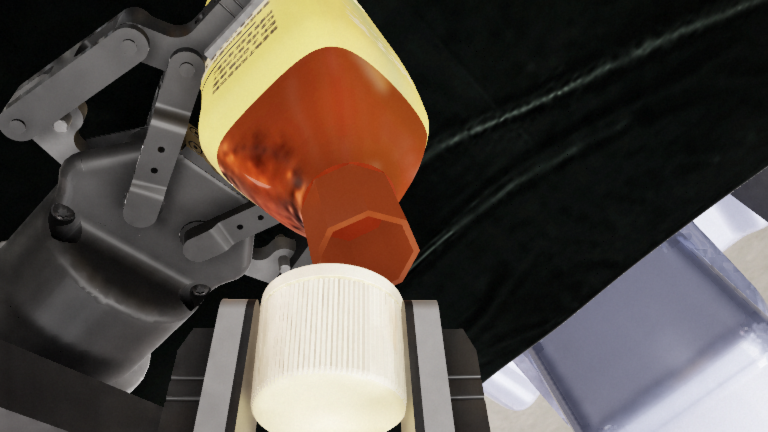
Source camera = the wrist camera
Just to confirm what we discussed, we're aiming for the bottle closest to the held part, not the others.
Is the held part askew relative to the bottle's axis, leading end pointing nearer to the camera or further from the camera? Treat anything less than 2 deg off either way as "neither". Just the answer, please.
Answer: Nearer

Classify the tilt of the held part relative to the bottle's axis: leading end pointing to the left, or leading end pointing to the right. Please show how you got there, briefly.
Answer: Leading end at [333, 305]
20 mm back along its center line: [330, 389]
If it were straight, that would be at [351, 374]
The difference has a component of 24.9 px to the left
At about 5.23 px/mm, that's 24.9 / 5.23 = 4.8 mm
Its rear end leans asin(4.8 / 20) = 14° that way, so its leading end points to the right
So: Right

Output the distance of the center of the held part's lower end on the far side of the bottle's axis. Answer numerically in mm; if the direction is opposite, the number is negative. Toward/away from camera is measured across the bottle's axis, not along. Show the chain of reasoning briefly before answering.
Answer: Leading end at [333, 305], bottle at [367, 256]
Gap along the axis ≈ 7.2 mm
Pushed straight on, it lands at [328, 284]
Its miss has a component of 14.4 px further from the camera
Scale that way ≈ 3.4 px/mm
Offset = 14.4 / 3.4 = 4.2 mm
So: +4.2
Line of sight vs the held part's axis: 54 deg
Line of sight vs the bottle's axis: 39 deg
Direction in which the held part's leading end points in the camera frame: [-0.03, -0.72, 0.70]
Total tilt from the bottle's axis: 17 deg
